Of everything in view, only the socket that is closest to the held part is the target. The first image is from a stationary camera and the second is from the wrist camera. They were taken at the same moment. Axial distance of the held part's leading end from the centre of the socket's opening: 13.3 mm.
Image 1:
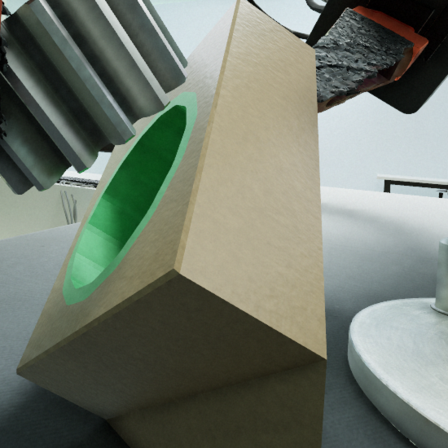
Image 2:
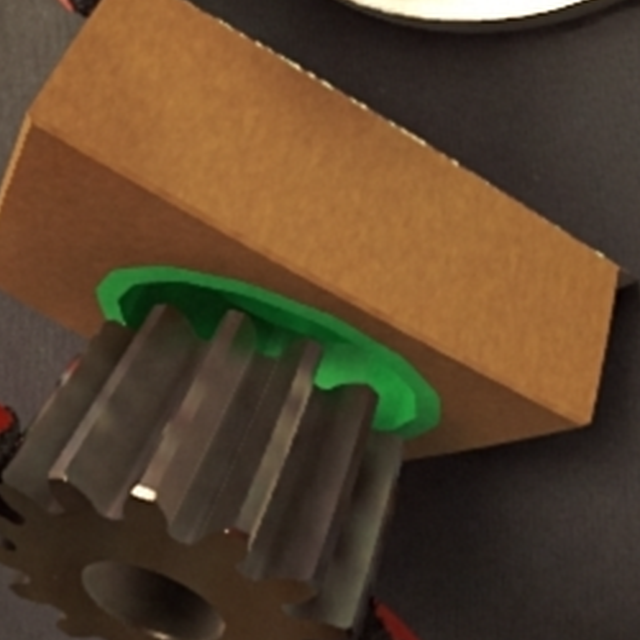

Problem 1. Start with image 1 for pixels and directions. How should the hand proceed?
Swing the held part's rear end 20.8° toward the bottom of the picture and 11.4° to the far side, pivoting on its leading end. Shift the held part 8.9 mm toward the bottom of the picture and 4.8 mm to the far side. Then push it straight in.
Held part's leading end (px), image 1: [97, 123]
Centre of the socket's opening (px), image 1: [125, 191]
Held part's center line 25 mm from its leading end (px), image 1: [19, 15]
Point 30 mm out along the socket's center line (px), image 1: [2, 116]
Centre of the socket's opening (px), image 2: [263, 366]
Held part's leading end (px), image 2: [231, 435]
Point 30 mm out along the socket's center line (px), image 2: [176, 565]
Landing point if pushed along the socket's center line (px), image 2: [271, 342]
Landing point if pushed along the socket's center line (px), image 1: [152, 157]
